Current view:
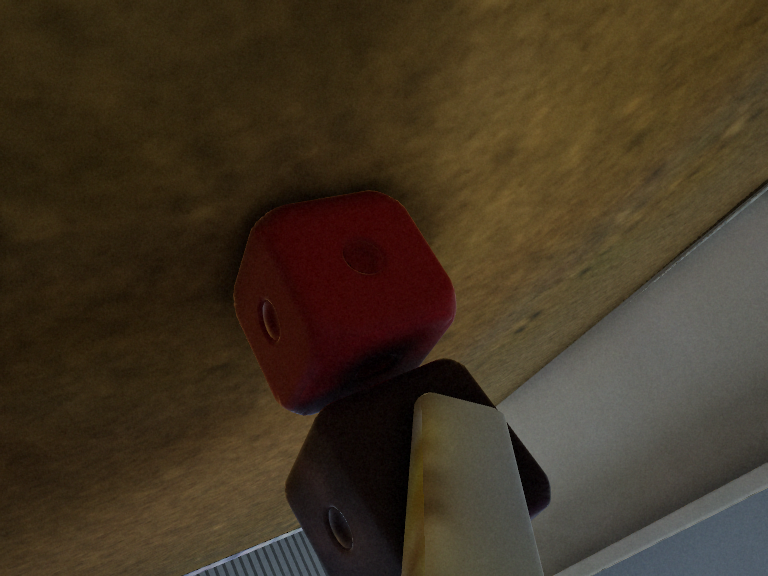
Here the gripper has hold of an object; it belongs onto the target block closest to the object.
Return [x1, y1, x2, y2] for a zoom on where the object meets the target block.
[180, 186, 570, 576]
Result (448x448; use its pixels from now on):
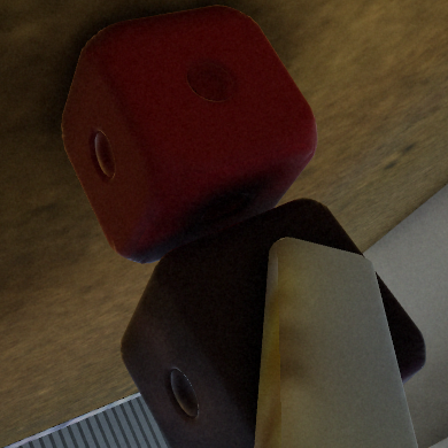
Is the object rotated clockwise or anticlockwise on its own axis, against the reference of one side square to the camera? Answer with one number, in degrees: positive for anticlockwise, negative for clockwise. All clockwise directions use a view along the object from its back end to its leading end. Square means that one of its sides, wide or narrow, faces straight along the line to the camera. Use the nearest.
-31
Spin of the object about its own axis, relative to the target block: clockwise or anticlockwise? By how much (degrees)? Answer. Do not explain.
1° clockwise
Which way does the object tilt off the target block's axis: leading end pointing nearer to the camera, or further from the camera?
further
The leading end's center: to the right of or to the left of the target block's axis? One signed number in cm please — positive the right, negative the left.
-0.7
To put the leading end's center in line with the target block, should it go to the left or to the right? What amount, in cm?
0.7 cm right
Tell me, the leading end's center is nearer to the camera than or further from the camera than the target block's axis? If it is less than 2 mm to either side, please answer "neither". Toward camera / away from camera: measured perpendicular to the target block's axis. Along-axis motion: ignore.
further
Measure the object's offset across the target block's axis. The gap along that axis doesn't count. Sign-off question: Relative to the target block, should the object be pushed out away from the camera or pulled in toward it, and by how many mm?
In toward the camera, 12 mm
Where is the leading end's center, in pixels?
[212, 267]
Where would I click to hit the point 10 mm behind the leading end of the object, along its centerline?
[241, 312]
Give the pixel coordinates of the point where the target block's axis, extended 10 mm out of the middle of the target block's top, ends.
[252, 258]
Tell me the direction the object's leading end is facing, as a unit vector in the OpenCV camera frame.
[-0.53, -0.73, 0.43]
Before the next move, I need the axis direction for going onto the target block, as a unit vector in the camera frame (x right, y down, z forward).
[-0.46, -0.79, 0.39]
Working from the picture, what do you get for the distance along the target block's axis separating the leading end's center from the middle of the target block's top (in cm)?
0.5
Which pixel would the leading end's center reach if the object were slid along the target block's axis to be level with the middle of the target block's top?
[200, 245]
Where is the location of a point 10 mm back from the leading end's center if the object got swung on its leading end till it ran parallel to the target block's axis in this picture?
[237, 315]
